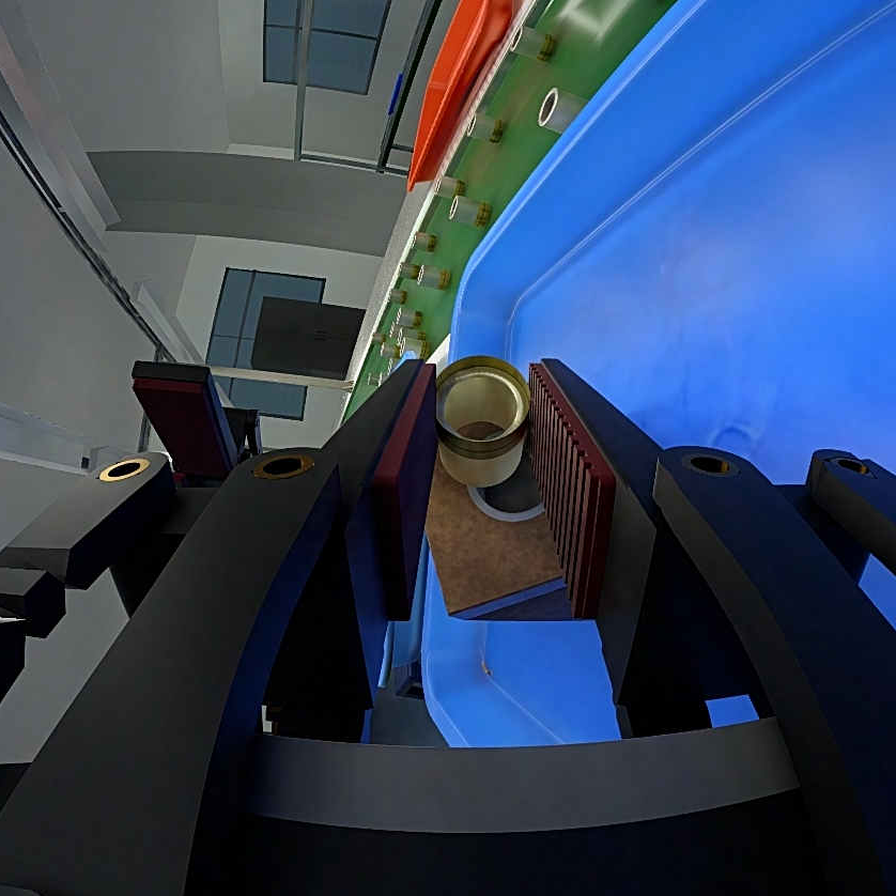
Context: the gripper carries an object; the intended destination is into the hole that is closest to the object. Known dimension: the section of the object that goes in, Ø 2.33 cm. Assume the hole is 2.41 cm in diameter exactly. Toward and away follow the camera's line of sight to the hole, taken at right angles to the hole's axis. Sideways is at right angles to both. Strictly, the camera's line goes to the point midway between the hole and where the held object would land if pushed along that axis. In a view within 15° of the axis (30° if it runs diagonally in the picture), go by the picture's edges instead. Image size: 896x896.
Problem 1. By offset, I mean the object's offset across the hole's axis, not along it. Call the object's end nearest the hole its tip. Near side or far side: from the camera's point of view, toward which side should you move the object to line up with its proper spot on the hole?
Near side

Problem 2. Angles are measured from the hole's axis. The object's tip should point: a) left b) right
b

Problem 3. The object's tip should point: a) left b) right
b

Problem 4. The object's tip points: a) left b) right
a

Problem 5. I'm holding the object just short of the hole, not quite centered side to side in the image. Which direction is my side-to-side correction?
Rightward.
